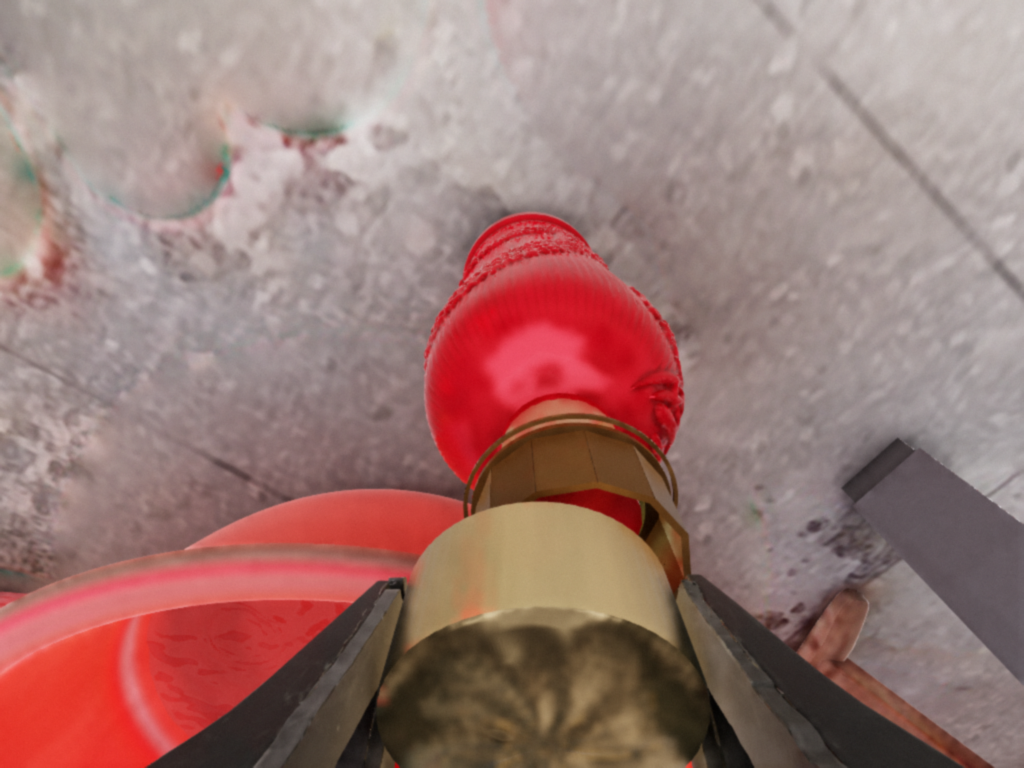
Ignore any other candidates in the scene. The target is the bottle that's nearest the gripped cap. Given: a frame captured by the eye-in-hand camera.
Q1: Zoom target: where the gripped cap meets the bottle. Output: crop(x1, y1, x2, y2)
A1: crop(250, 198, 820, 768)
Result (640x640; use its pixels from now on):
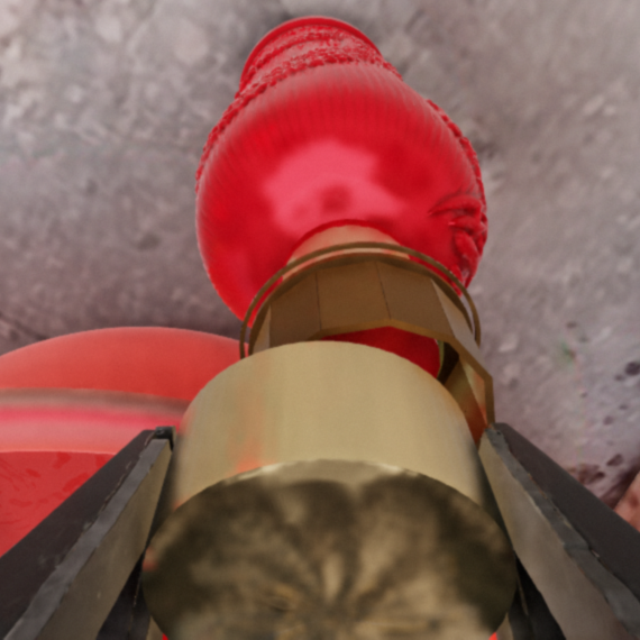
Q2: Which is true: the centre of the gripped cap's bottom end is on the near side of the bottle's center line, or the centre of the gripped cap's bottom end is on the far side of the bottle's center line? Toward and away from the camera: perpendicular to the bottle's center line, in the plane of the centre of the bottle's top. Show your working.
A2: Leading end at [322, 457], bottle at [373, 421]
Gap along the axis ≈ 5.3 mm
Pushed straight on, it lands at [320, 432]
Its miss has a component of 5.3 px to the far side
Scale that way ≈ 4.42 px/mm
Offset = 5.3 / 4.42 = 1.2 mm
Answer: Far side
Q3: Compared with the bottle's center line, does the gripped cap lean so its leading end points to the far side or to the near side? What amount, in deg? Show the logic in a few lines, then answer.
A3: If it were straight, the gripped cap would be seen about 48° from end-on
It's seen about 48° from end-on
Its back end leans 48 - 48 = 0°
Answer: 0 deg
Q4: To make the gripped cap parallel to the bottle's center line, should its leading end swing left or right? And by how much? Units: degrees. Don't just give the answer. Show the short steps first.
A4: Leading end at [322, 457]
20 mm back along its center line: [327, 579]
If it were straight, that would be at [330, 578]
The difference has a component of 3.5 px left
At about 7.57 px/mm, that's 3.5 / 7.57 = 0.5 mm
Its back end leans asin(0.5 / 20) = 1° that way, so its leading end points right
Answer: Left, 1 deg
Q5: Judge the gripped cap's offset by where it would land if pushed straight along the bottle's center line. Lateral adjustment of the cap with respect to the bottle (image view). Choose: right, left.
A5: Right
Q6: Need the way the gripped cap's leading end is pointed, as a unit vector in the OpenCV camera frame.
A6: [0.01, -0.42, 0.91]
